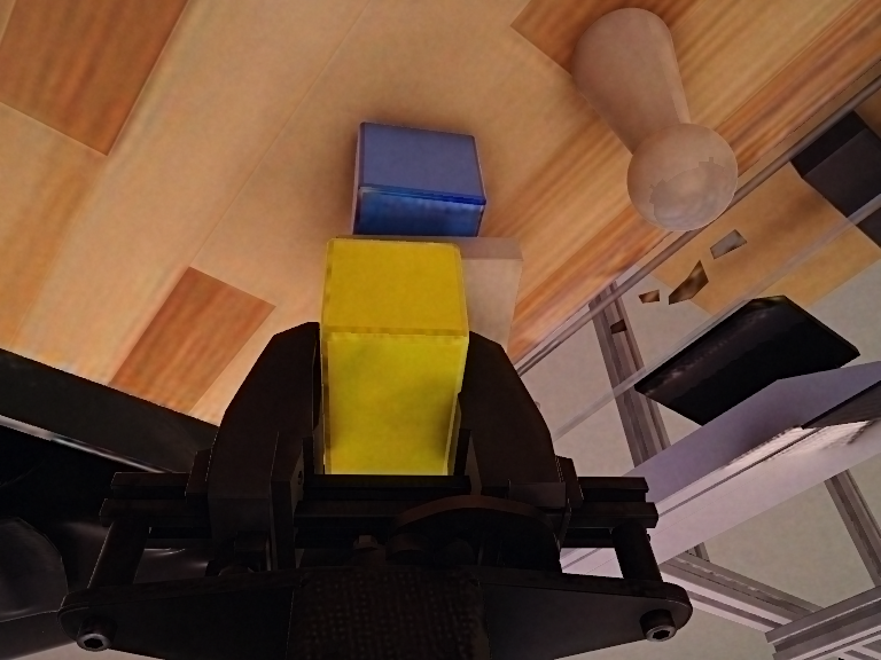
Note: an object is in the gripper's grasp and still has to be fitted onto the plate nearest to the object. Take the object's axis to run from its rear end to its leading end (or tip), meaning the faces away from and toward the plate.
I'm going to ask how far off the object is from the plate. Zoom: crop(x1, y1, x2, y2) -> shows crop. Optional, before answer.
crop(220, 100, 710, 590)
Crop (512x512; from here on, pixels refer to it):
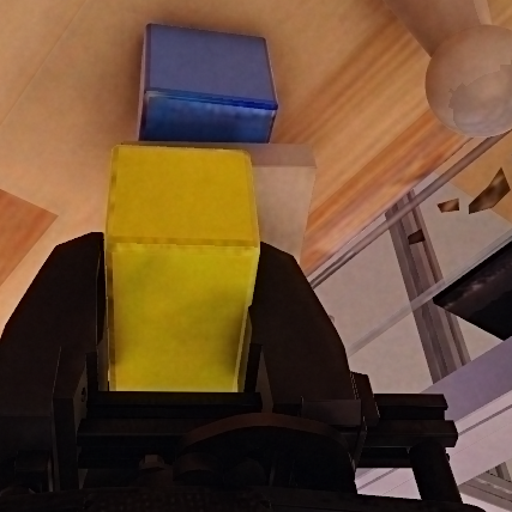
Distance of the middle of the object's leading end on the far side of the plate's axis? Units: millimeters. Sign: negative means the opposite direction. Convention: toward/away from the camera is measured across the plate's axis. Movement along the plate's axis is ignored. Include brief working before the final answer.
Leading end at (176, 249), plate at (214, 239)
Gap along the axis ≈ 4.7 mm
Pushed straight on, it lands at (176, 234)
Its miss has a component of 6.4 px toward the camera
Scale that way ≈ 2.98 px/mm
Offset = 6.4 / 2.98 = 2.1 mm
Answer: -2.1
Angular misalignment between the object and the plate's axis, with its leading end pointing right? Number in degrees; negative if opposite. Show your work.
Leading end at (176, 249)
20 mm back along its center line: (176, 316)
If it were straight, that would be at (177, 317)
The difference has a component of 0.8 px left
At about 4.74 px/mm, that's 0.8 / 4.74 = 0.2 mm
Its rear end leans asin(0.2 / 20) = 1° that way, so its leading end points right
Answer: 1
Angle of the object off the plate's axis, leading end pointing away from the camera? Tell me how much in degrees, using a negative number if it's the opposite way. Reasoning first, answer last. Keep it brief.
If it were straight, the object would be seen about 46° from end-on
It's seen about 45° from end-on
Its rear end leans 46 - 45 = 1° toward the camera, so its leading end points away from the camera
Answer: 1
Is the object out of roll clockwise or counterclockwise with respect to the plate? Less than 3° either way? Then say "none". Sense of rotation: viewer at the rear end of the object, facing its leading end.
none
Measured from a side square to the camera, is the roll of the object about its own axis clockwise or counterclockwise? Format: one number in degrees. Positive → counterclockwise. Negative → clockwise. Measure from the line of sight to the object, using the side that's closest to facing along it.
-2
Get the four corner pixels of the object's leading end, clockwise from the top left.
(112, 141), (251, 146), (226, 332), (116, 330)
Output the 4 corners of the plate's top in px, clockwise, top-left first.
(117, 163), (320, 167), (293, 301), (124, 301)
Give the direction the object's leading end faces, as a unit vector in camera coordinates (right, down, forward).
[-0.05, -0.70, 0.71]
